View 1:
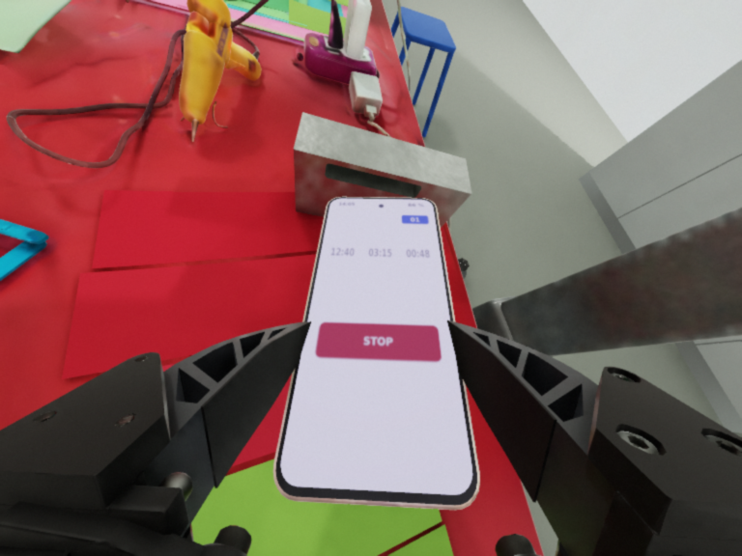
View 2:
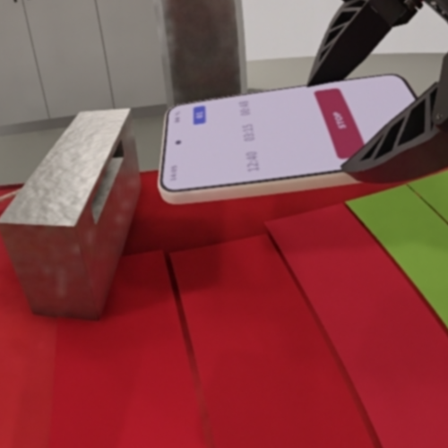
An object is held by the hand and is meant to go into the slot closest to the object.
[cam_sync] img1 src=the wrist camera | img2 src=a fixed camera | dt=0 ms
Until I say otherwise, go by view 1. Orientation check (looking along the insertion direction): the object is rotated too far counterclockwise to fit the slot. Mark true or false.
True

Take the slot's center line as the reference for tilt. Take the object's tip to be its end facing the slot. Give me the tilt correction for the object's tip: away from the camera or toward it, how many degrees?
Toward the camera, 8°

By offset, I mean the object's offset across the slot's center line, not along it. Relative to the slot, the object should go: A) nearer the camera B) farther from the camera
B

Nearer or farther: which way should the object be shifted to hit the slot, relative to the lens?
Farther

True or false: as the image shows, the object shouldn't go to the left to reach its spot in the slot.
False

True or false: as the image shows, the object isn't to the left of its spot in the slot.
True
